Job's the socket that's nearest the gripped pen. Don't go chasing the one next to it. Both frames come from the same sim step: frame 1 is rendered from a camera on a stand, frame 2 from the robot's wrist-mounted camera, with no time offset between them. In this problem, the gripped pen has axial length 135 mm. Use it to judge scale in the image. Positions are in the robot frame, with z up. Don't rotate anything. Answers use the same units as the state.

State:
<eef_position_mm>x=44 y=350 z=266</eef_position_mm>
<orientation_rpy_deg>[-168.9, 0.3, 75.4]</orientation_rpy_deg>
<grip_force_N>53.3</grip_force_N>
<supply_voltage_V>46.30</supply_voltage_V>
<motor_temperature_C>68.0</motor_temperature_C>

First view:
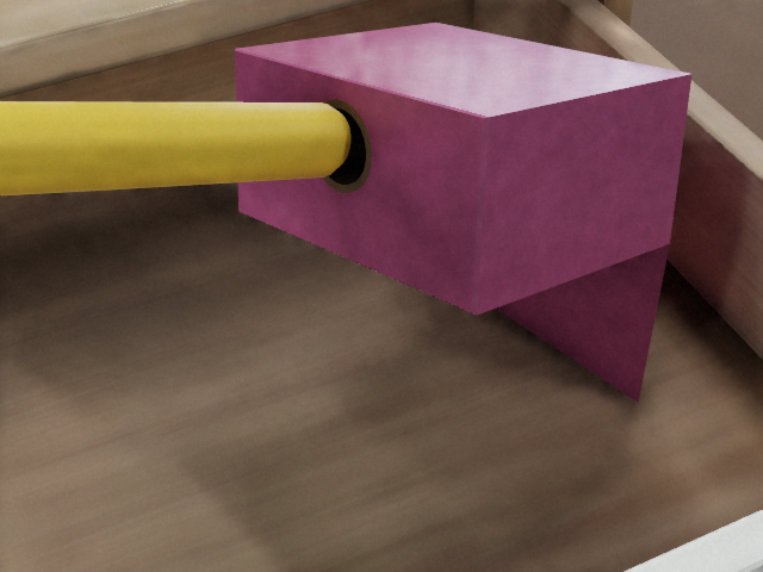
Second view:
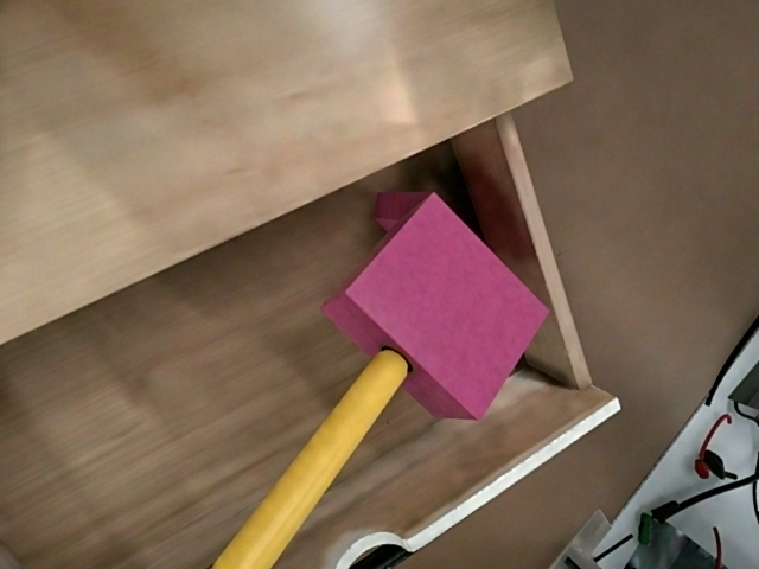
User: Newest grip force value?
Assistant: 53.3 N
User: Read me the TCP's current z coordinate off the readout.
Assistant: 266 mm
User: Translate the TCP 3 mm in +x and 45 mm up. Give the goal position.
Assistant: x=47 y=350 z=311
